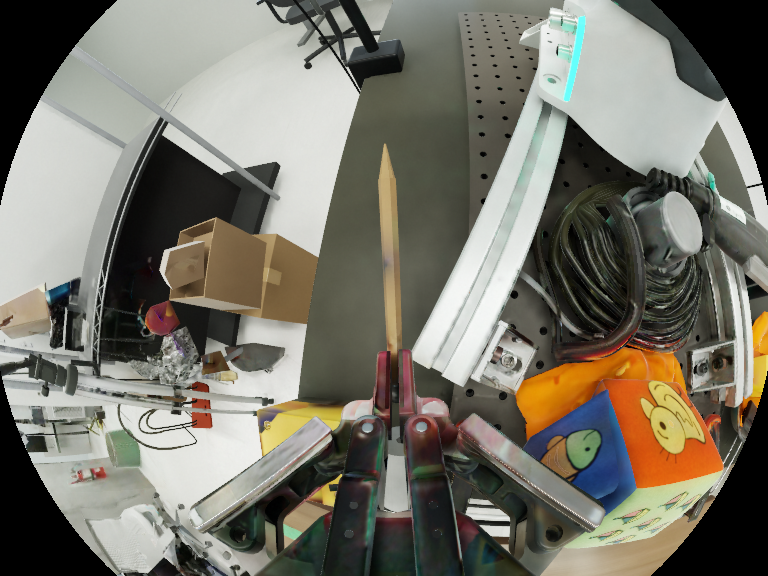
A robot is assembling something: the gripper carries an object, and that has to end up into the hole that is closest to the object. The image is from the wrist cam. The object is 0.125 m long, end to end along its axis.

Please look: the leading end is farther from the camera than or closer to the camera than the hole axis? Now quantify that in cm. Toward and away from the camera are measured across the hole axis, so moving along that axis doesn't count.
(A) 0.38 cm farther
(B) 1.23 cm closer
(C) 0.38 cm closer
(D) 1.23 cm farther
C
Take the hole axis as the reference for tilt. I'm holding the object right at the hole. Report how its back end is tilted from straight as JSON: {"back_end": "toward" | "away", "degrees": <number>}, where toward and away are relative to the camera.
{"back_end": "toward", "degrees": 14}
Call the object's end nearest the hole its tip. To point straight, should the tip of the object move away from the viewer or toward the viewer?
toward
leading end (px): (396, 399)
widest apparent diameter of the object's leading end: 13 px
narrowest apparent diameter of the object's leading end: 8 px
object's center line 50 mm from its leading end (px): (393, 315)
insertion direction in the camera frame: [0.04, 1.00, 0.06]
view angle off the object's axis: 49°
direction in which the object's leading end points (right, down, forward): [0.05, 0.95, 0.30]
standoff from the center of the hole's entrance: 3.00 cm
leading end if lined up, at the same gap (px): (402, 396)
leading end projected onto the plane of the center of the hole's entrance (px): (397, 443)
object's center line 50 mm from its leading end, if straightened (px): (393, 308)
